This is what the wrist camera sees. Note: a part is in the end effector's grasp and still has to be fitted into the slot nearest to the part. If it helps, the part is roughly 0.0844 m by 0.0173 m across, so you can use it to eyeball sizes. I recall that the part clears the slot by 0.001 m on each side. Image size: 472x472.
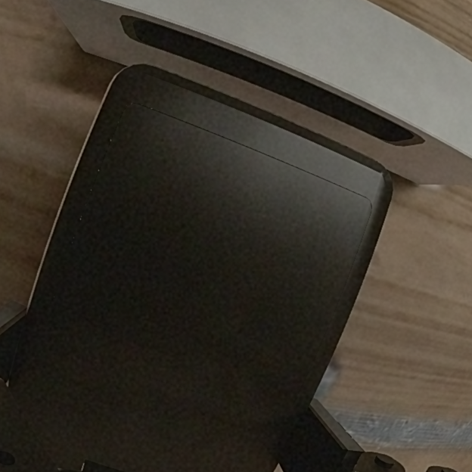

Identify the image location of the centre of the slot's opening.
[277, 82]
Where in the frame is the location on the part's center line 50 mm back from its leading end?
[201, 286]
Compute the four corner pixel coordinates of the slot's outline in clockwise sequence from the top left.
[130, 16], [420, 137], [388, 143], [137, 41]
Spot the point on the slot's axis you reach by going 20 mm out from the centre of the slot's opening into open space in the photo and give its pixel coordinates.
[254, 147]
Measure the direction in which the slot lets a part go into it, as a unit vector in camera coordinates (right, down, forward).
[0.35, -0.94, 0.01]
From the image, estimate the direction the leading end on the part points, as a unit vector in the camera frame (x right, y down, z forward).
[0.36, -0.93, 0.07]
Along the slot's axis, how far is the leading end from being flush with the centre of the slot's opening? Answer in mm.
10.1 mm
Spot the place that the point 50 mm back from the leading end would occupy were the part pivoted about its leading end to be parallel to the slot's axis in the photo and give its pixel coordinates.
[203, 284]
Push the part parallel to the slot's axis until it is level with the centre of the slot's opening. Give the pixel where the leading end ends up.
[278, 83]
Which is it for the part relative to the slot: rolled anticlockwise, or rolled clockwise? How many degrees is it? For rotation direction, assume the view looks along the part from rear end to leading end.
clockwise, 1.1 deg
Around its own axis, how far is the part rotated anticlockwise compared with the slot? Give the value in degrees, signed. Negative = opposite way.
-1.1
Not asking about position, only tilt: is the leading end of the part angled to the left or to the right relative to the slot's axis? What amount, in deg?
right, 0.5 deg
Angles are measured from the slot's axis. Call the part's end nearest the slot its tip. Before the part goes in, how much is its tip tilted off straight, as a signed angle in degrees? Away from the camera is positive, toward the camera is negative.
+2.9°
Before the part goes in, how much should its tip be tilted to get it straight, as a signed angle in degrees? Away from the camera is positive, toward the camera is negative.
-2.9°
